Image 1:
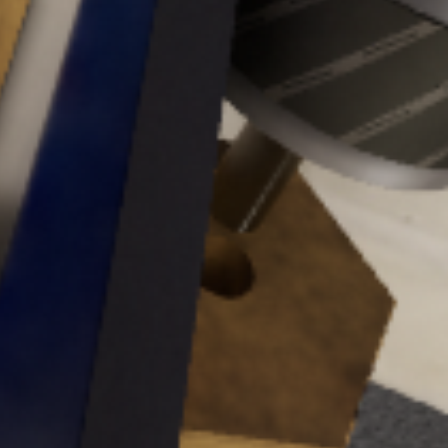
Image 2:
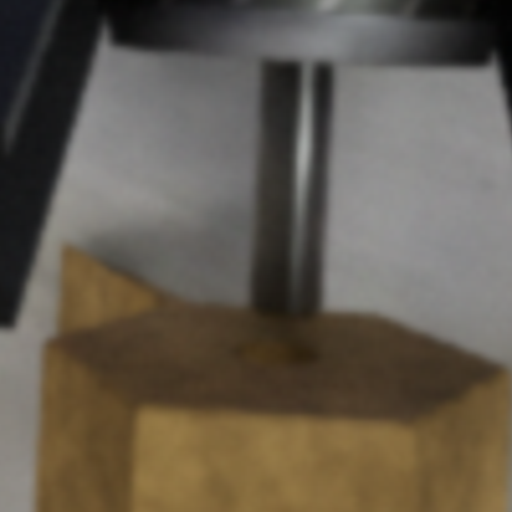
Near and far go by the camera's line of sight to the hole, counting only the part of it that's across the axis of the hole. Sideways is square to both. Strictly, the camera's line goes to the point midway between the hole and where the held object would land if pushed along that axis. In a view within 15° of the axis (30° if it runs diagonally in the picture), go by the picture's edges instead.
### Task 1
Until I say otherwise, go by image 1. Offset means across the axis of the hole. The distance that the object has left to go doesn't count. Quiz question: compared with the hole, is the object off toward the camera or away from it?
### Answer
Away from it
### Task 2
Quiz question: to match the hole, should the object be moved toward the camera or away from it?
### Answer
Toward it
